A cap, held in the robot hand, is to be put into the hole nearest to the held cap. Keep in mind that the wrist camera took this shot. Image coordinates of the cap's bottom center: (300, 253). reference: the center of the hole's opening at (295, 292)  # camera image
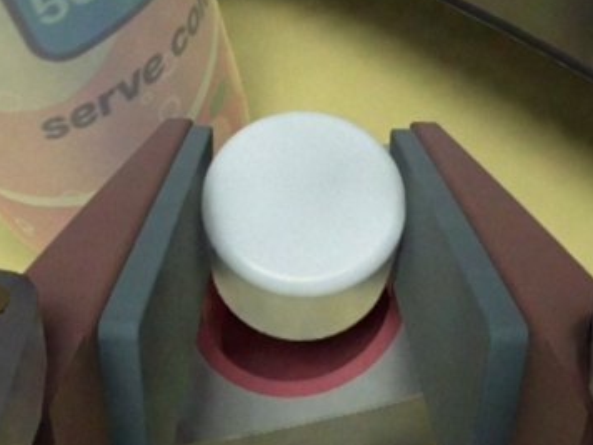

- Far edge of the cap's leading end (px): (276, 176)
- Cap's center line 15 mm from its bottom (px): (303, 210)
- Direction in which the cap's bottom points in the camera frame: [0.00, 0.41, 0.91]
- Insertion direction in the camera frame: [0.19, 0.56, 0.81]
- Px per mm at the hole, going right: 6.3
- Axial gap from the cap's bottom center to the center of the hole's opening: 11.6 mm
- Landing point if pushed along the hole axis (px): (312, 291)

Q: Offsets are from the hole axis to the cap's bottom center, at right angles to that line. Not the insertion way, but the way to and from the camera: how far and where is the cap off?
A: 0.8 mm too close to the camera

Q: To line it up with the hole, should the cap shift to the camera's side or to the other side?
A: the other side

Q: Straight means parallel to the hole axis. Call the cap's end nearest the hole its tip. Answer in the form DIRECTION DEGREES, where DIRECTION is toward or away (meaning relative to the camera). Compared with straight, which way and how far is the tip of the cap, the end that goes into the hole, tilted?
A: away 13

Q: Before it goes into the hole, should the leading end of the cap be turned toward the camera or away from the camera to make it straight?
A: toward

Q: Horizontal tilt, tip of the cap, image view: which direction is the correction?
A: Right

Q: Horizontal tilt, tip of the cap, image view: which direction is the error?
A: Left
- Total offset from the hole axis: 2.7 mm
